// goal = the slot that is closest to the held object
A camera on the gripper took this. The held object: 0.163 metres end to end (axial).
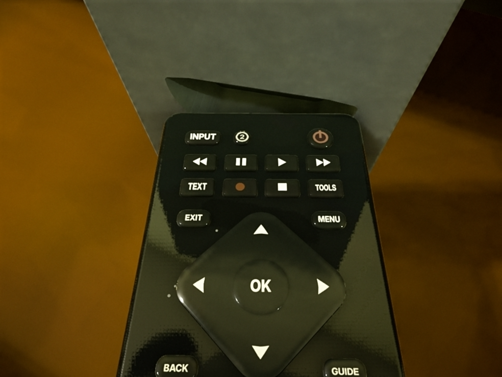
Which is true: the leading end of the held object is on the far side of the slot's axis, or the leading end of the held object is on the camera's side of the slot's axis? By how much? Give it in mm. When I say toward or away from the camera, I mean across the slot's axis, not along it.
2.0 mm to the far side

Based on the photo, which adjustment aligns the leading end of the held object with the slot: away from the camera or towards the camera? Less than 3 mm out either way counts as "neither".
neither

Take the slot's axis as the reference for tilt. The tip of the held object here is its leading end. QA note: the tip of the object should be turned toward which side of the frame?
Right

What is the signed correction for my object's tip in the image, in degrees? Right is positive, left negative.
10°

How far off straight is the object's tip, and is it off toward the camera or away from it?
8°, away from the camera

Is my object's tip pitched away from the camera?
Yes.

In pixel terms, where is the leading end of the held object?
(261, 133)

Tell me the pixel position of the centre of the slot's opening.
(258, 113)

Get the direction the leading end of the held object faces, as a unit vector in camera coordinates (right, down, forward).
[0.02, -0.84, 0.54]

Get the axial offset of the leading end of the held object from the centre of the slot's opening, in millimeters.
5.5

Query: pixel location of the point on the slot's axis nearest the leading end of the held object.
(254, 128)

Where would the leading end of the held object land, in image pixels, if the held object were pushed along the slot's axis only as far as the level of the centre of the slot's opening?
(264, 119)
